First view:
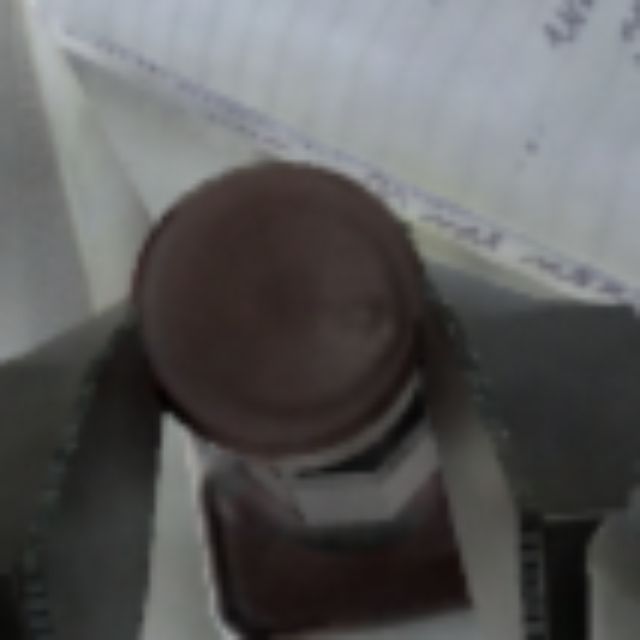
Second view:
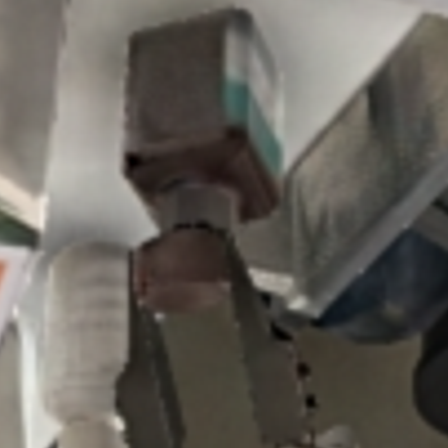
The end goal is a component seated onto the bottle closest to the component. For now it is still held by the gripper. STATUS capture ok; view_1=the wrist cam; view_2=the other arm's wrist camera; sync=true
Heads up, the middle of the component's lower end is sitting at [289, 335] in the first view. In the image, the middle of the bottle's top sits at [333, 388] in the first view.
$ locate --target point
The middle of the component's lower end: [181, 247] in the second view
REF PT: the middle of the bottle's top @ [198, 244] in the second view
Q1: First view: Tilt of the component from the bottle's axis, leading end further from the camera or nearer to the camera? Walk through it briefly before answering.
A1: Leading end at [289, 335]
10 mm back along its center line: [282, 313]
If it were straight, that would be at [275, 289]
The difference has a component of 23.6 px nearer to the camera
At about 9.38 px/mm, that's 23.6 / 9.38 = 2.5 mm
Its tail end leans asin(2.5 / 10) = 14° that way, so its leading end points further from the camera
Final answer: Further

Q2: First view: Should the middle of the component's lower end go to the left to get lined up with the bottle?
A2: No

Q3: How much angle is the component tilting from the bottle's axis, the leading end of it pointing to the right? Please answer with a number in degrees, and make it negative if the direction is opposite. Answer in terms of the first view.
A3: 0

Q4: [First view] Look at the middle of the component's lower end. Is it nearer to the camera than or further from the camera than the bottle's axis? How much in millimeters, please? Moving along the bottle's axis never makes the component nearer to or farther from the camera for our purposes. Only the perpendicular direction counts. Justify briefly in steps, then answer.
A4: The first view: leading end at [289, 335], bottle at [333, 388]
The second view: leading end at [181, 247], bottle at [198, 244]
Let g be the gap along the axis, d the offset away from the first view's camera, and s the offset to the right in the first view
s ≈ -2.8 mm
In the first view it looks 6.3 mm out along the axis: 0.4 g + 0.92 d + 0.03 s = 6.3
In the second view it looks 1.1 mm out along the axis: 0.82 g - 0.52 d - 0.24 s = 1.1
Solving: g = 3.9 mm, d = 5.3 mm
Final answer: Further, 5.3 mm
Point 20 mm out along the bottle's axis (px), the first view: [309, 298]
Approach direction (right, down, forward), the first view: [0.20, 0.48, 0.86]
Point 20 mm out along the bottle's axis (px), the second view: [197, 304]
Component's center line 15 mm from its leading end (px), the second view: [186, 298]
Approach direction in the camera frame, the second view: [0.04, -0.88, 0.47]
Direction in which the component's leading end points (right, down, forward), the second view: [-0.08, -0.96, 0.26]
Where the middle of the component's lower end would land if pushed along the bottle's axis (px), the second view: [182, 236]
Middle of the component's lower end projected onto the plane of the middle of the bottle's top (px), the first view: [294, 351]

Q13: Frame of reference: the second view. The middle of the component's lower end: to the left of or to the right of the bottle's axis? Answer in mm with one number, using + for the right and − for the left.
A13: -4.7

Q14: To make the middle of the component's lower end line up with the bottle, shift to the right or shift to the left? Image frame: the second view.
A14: Right
